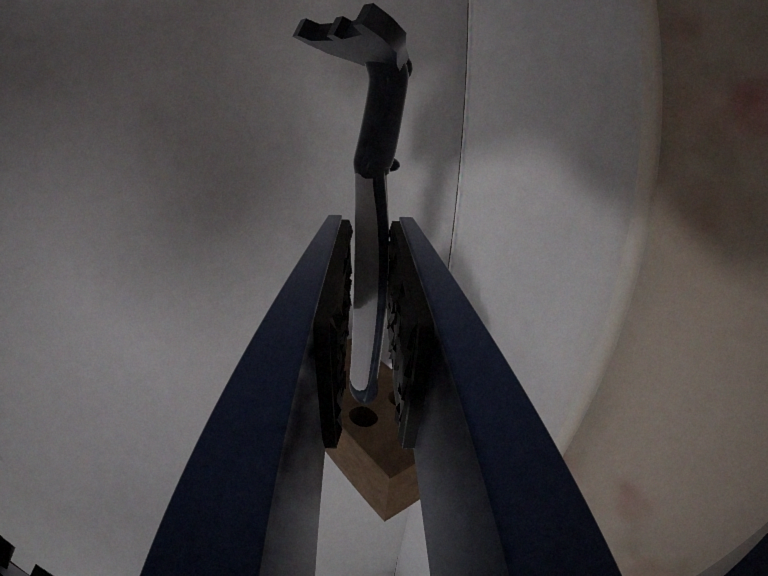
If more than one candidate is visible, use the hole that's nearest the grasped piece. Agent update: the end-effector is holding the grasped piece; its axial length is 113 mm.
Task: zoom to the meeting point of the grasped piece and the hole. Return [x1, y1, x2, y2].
[310, 290, 470, 450]
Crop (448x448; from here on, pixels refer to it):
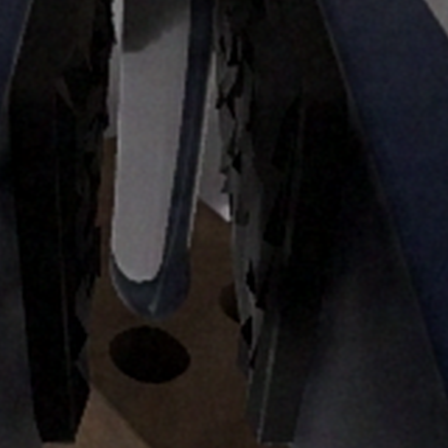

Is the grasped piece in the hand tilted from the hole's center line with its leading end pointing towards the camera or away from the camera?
away

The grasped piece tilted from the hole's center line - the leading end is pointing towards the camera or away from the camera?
away

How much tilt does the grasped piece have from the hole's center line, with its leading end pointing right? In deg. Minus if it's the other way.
0
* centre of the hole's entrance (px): x=149, y=354
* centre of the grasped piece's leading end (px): x=150, y=296
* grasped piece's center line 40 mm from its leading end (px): x=158, y=67
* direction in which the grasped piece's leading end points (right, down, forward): [-0.06, 0.79, 0.60]
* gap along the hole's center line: 11 mm
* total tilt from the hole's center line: 15°
